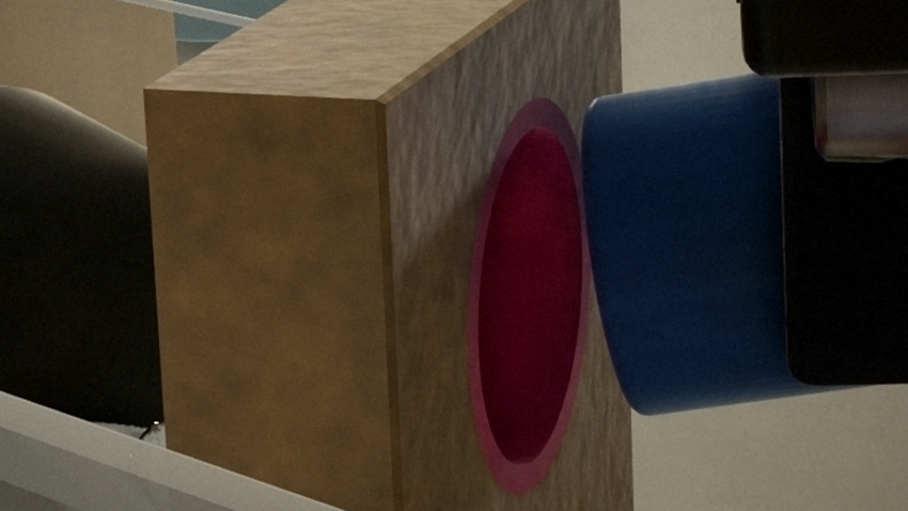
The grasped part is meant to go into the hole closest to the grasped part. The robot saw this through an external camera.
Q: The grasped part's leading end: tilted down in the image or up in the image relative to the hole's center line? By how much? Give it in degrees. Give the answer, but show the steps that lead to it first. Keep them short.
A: Leading end at [612, 257]
10 mm back along its center line: [723, 241]
If it were straight, that would be at [721, 264]
The difference has a component of 23.4 px up in the image
At about 11.32 px/mm, that's 23.4 / 11.32 = 2.1 mm
Its rear end leans asin(2.1 / 10) = 12° that way, so its leading end points down in the image
Answer: down, 12°
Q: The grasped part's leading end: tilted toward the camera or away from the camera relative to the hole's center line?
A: toward
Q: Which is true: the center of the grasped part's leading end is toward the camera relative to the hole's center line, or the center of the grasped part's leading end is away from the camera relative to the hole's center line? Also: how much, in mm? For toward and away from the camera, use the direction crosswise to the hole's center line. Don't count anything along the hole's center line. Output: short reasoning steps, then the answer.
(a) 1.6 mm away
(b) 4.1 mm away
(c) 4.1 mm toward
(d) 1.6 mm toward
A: Leading end at [612, 257], hole at [532, 296]
Gap along the axis ≈ 5.9 mm
Pushed straight in, it lands at [549, 253]
Its miss has a component of 13.8 px away from the camera
Scale that way ≈ 3.35 px/mm
Offset = 13.8 / 3.35 = 4.1 mm
Answer: b
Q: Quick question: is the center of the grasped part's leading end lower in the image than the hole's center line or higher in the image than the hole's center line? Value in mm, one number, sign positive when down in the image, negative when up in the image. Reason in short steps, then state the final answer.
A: Leading end at [612, 257], hole at [532, 296]
Gap along the axis ≈ 5.9 mm
Pushed straight in, it lands at [549, 253]
Its miss has a component of 43.4 px up in the image
Scale that way ≈ 11.2 px/mm
Offset = 43.4 / 11.2 = 3.9 mm
Answer: -3.9
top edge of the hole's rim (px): [543, 127]
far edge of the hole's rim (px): [581, 298]
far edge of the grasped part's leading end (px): [636, 264]
